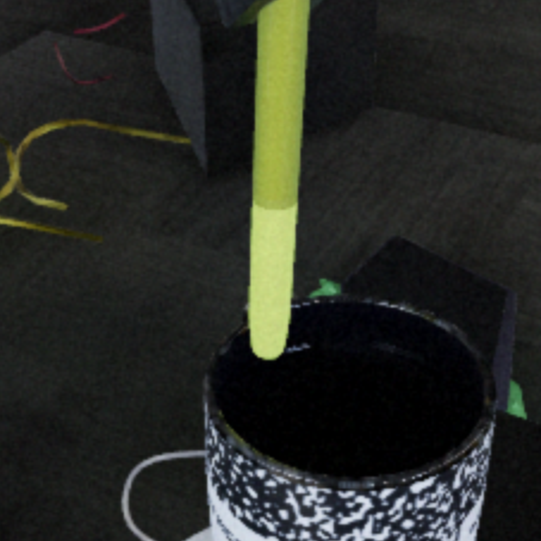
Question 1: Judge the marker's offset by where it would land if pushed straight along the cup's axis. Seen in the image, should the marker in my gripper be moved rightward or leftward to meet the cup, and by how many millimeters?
Rightward, 25 mm

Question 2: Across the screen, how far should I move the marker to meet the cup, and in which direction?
25 mm to the right

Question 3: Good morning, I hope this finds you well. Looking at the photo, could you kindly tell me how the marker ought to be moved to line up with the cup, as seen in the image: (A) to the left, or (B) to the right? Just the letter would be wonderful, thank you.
B

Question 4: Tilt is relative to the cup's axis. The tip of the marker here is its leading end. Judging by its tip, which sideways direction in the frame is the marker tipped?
Left

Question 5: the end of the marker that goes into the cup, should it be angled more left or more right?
right

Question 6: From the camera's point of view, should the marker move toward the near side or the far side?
Toward the near side.

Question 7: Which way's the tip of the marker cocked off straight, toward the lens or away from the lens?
Toward

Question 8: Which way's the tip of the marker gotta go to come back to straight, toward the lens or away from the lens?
Away

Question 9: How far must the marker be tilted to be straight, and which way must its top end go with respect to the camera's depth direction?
4.4 degrees, top end toward the camera
